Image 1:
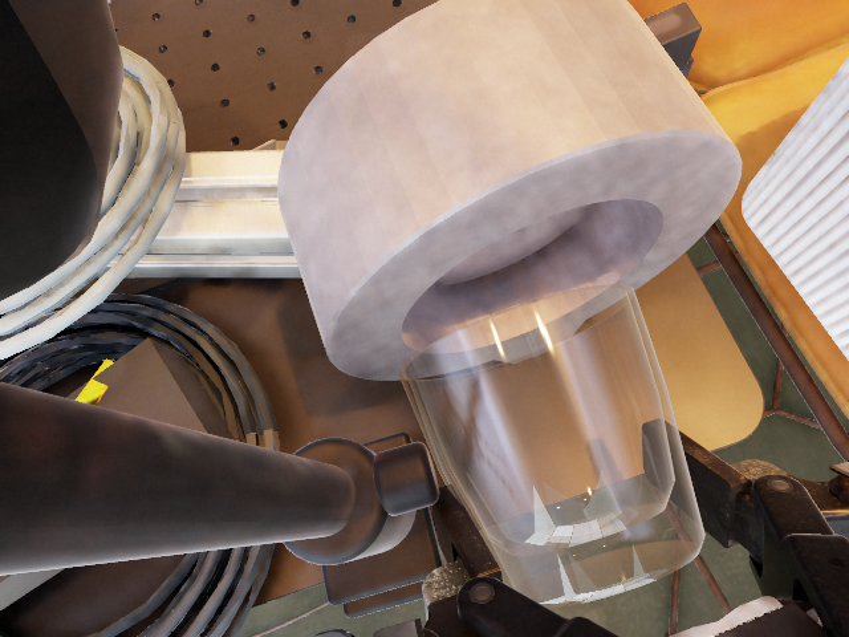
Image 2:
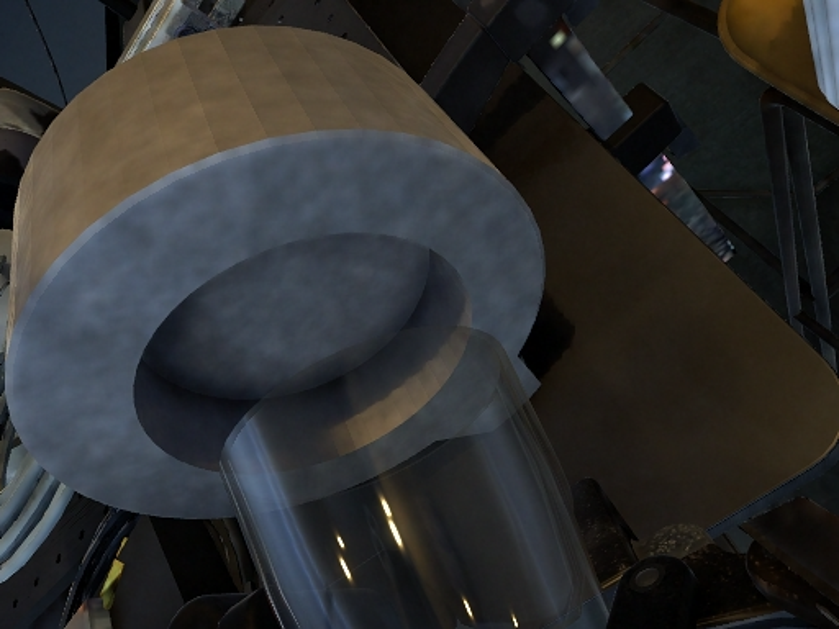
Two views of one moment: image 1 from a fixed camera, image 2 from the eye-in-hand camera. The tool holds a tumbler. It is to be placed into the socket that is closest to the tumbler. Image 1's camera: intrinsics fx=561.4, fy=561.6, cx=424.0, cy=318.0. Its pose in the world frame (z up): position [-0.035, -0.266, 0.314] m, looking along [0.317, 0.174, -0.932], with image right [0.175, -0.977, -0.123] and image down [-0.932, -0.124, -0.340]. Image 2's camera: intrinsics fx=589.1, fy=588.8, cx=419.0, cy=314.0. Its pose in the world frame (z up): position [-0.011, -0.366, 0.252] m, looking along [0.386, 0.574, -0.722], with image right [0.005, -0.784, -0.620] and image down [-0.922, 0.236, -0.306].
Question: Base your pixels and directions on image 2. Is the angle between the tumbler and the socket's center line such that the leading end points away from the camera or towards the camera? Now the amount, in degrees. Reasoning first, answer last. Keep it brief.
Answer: If it were straight, the tumbler would be seen about 59° from end-on
It's seen about 65° from end-on
Its rear end leans 65 - 59 = 6° away from the camera, so its leading end points towards the camera
Answer: towards, 6 degrees
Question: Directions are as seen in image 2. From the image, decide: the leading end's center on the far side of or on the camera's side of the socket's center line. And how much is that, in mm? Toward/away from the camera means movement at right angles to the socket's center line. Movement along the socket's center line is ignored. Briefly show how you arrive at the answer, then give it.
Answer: Image 2: leading end at (374, 425), socket at (320, 372)
Image 1: leading end at (515, 338), socket at (531, 289)
Let g be the gap along the axis, d the offset away from image 2's camera, and s the offset to the right in image 2
s ≈ 6.9 mm
In image 2 it looks 17.8 mm out along the axis: 0.79 g + 0.62 d - 0.02 s = 17.8
In image 1 it looks -11.4 mm across the axis (right is positive): -0.73 d + 0.68 s = -11.4
Solving: g = 5.4 mm, d = 22.0 mm
Answer: far side, 22.0 mm
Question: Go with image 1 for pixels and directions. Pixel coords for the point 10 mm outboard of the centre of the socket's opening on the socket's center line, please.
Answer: (546, 319)
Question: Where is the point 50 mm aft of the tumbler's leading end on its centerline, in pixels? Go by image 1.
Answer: (574, 496)
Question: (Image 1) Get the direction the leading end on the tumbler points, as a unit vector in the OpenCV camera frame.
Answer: [-0.30, -0.91, 0.28]
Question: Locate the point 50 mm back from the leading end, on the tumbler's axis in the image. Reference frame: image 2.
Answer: (460, 624)
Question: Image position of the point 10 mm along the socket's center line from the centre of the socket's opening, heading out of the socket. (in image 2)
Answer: (333, 405)
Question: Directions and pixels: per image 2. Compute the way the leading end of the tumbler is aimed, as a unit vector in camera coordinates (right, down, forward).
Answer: [-0.40, -0.74, 0.54]
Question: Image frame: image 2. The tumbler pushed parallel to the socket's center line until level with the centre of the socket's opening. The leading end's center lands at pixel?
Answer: (366, 408)
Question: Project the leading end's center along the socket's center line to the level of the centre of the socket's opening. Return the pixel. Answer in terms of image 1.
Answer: (507, 323)
